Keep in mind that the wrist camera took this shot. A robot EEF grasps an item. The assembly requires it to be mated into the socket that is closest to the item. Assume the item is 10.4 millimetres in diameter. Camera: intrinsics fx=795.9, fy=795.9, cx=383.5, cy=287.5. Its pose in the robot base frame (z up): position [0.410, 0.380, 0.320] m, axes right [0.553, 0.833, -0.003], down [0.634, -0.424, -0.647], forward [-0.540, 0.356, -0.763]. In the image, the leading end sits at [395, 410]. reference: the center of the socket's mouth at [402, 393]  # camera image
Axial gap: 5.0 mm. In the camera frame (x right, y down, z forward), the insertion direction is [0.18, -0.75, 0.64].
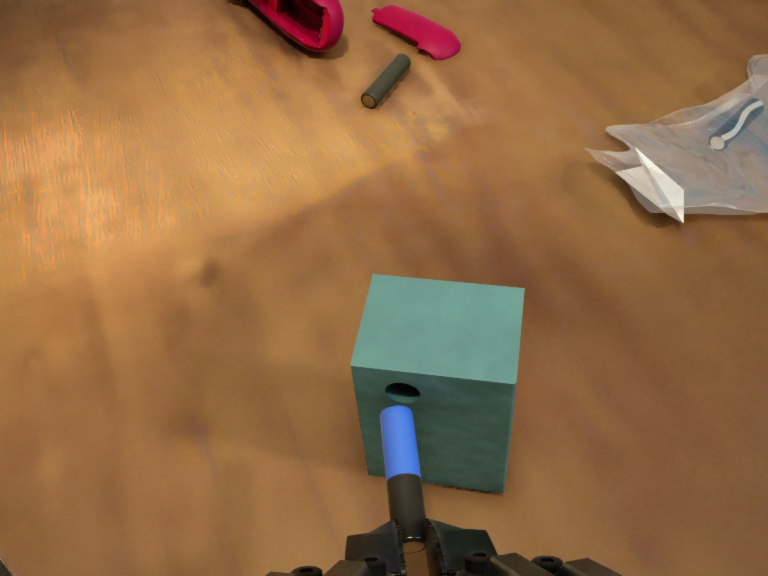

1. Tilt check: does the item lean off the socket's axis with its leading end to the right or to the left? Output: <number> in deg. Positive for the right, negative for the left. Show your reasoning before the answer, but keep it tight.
Leading end at [395, 410]
30 mm back along its center line: [405, 499]
If it were straight, that would be at [378, 498]
The difference has a component of 27.1 px to the right
At about 3.46 px/mm, that's 27.1 / 3.46 = 7.8 mm
Its tail end leans asin(7.8 / 30) = 15° that way, so its leading end points to the left
Final answer: -15

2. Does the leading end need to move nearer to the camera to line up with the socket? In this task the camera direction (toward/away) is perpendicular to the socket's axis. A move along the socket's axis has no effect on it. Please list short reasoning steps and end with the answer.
Leading end at [395, 410], socket at [402, 393]
Gap along the axis ≈ 5.0 mm
Pushed straight in, it lands at [398, 397]
Its miss has a component of 5.1 px further from the camera
Scale that way ≈ 1.7 px/mm
Offset = 5.1 / 1.7 = 3.0 mm
Final answer: Yes

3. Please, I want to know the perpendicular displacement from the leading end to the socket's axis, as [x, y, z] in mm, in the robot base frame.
[0.9, 1.0, 2.9]

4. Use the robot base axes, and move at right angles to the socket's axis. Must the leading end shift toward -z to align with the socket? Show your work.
Move to the right ≈ 1.1 mm, along [0.69, 0.72, -0.09]
Move further from the camera ≈ -3.0 mm, along [-0.06, -0.07, -1.00]
z: 1.1 × -0.09 + -3.0 × -1.0 = 2.9 mm
Final answer: No

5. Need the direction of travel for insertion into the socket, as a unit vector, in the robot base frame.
[-0.72, 0.69, 0.00]

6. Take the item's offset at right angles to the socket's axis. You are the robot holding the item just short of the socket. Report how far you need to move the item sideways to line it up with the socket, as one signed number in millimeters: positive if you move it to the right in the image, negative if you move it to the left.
+1.1 mm

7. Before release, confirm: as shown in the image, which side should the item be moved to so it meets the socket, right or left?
Right
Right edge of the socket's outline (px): [420, 396]
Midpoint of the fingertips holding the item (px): [410, 528]
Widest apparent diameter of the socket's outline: 36 px
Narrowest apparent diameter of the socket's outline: 19 px
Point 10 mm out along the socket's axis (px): [397, 420]
